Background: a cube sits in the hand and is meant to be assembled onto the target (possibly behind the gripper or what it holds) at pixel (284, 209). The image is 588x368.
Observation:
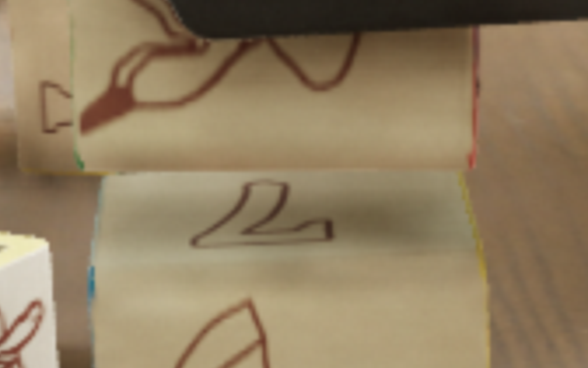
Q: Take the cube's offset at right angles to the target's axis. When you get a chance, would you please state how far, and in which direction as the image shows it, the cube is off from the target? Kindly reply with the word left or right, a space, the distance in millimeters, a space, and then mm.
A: right 1 mm

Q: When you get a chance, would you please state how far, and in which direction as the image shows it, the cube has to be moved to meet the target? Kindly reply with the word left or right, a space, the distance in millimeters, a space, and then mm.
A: left 1 mm

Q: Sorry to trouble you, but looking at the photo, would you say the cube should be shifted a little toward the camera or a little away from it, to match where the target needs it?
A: away

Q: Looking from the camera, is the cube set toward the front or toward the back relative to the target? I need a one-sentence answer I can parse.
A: It is set toward the front.

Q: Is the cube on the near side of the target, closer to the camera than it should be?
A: Yes

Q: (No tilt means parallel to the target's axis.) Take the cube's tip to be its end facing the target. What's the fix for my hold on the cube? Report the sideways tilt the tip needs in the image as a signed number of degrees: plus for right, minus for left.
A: 2°

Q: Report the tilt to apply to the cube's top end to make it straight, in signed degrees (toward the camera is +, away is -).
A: +4°
